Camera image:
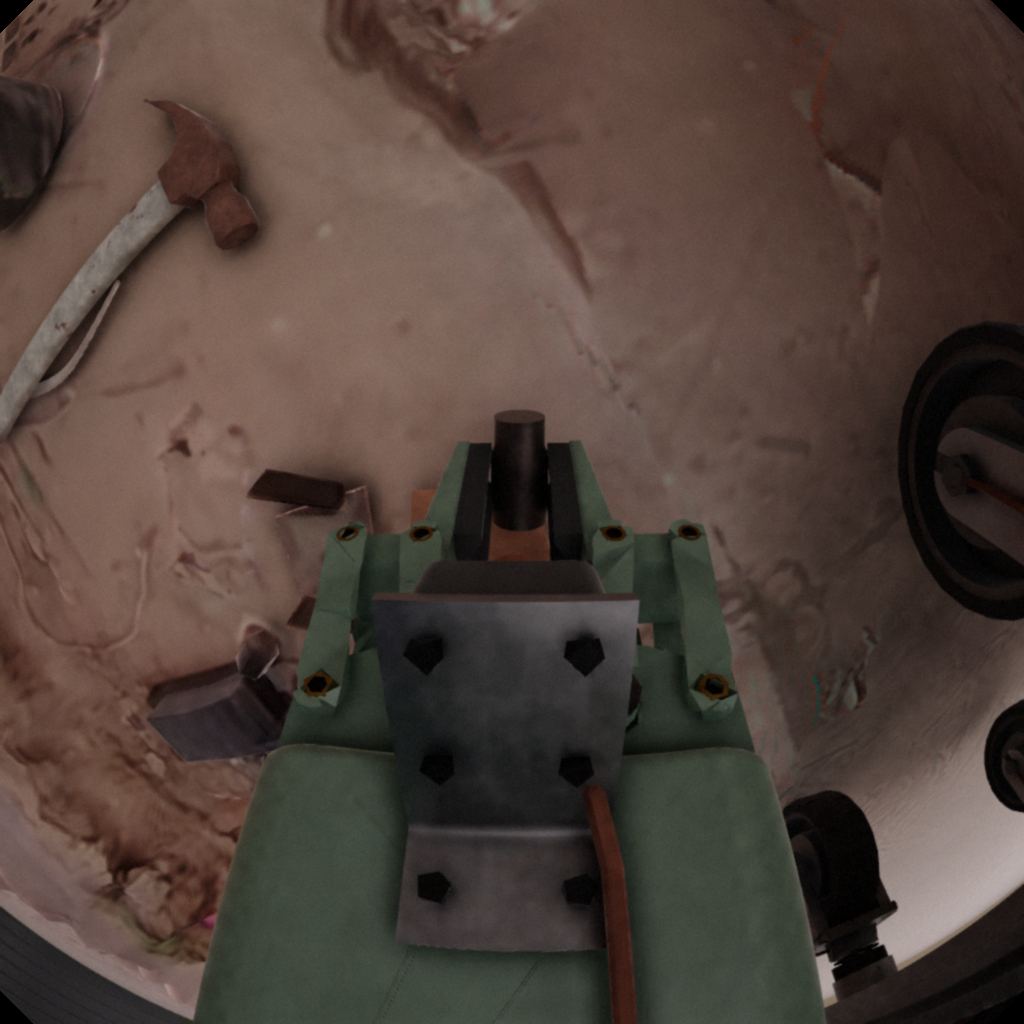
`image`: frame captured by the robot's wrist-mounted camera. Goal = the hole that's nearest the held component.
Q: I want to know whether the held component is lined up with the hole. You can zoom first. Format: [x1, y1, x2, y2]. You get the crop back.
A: [350, 320, 650, 620]
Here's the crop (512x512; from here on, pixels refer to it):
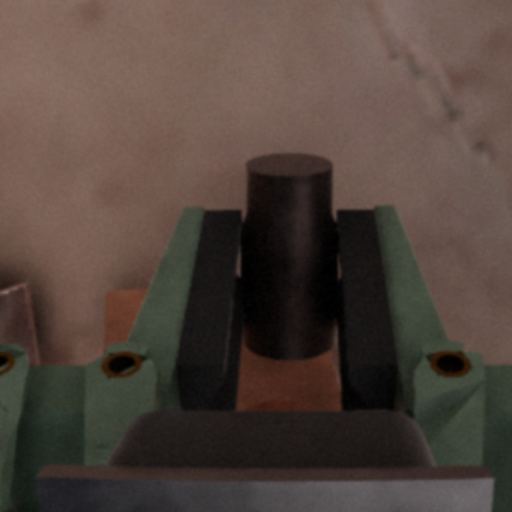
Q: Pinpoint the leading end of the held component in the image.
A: [289, 337]
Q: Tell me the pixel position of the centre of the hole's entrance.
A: [278, 430]
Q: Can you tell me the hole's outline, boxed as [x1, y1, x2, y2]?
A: [233, 399, 323, 463]
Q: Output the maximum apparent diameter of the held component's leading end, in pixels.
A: 94
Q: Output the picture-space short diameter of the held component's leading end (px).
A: 44
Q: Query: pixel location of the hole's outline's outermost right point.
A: [323, 431]
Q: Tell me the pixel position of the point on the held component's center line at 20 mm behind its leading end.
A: [289, 250]
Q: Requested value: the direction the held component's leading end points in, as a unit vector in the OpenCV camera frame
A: [0.01, 0.89, 0.45]
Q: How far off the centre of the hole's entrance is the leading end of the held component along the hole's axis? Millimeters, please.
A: 29 mm
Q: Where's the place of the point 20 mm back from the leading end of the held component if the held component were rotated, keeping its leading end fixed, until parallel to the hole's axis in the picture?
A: [291, 258]
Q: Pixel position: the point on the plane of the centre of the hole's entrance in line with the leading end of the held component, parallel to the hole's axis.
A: [287, 436]
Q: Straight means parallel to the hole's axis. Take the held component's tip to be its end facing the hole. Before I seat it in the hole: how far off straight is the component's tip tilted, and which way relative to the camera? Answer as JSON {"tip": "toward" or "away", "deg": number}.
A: {"tip": "toward", "deg": 11}
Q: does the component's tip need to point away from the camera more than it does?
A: yes
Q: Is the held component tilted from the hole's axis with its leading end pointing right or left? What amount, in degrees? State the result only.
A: 1° right
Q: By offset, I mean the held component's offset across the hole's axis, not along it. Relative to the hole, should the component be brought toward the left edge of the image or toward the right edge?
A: It should be brought toward the left edge.
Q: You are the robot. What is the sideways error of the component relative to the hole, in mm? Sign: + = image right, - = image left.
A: +2 mm
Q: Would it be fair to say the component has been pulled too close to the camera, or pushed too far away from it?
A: pulled
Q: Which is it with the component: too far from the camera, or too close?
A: Too close to the camera, 2 mm.
